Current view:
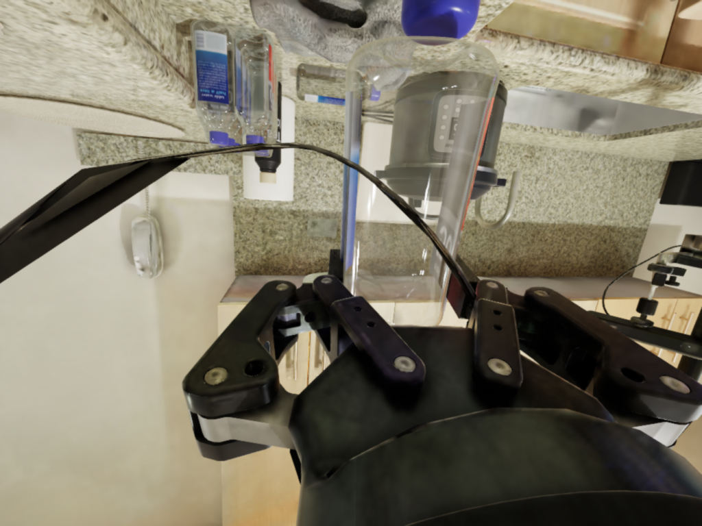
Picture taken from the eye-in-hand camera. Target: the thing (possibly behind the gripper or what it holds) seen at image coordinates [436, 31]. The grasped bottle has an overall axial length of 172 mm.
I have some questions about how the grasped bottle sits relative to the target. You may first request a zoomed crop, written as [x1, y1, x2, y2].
[270, 0, 560, 290]
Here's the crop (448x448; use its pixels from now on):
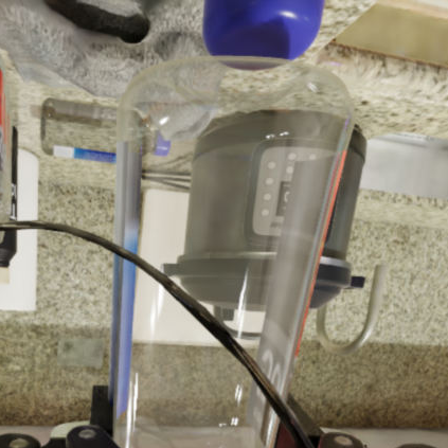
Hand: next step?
Tilt the grasped bottle's rear end 13° nearer to the camera, pivoting on its leading end. Shift the grasped bottle 6 mm to the right. Then slide it straight on.
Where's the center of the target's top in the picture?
(257, 48)
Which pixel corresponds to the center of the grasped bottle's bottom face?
(233, 77)
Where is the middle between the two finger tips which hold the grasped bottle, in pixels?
(186, 405)
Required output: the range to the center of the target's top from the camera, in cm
15.7 cm
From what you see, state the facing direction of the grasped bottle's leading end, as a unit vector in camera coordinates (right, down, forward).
[0.05, -0.89, -0.45]
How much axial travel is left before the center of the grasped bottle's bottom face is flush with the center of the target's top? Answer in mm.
6 mm
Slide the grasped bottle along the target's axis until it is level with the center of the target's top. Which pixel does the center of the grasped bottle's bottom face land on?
(236, 50)
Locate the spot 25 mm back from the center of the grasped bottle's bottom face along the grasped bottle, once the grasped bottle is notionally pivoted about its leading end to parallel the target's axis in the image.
(222, 176)
